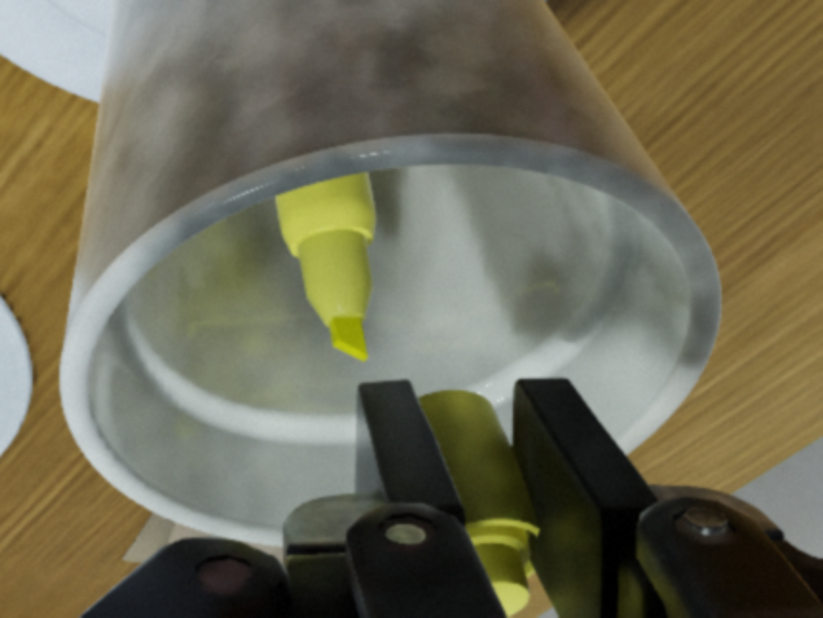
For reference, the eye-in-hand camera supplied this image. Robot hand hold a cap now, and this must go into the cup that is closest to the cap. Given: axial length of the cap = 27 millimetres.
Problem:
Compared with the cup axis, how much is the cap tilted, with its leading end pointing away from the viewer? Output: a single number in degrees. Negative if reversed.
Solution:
+1
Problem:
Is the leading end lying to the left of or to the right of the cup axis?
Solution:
right
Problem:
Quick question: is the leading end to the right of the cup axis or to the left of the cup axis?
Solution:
right
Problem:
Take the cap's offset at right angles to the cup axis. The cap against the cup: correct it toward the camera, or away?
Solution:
toward the camera
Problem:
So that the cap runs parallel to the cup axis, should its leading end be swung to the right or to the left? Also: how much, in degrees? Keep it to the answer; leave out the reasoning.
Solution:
1 degree right
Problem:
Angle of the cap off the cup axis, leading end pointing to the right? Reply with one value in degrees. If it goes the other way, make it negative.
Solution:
-1
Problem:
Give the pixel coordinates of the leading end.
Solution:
x=441, y=423
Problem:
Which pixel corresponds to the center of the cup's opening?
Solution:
x=390, y=383
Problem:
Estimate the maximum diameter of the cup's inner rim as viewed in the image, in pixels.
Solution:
610
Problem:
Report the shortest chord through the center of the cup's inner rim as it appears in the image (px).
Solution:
360
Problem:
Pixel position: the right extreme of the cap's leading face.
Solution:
x=495, y=410
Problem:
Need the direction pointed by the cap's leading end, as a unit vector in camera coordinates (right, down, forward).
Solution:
[-0.09, -0.66, 0.75]
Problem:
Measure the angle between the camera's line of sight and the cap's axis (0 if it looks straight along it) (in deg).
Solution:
55
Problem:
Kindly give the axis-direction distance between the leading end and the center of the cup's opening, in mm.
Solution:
2.3
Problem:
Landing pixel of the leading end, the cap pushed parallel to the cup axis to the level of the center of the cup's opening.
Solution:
x=437, y=409
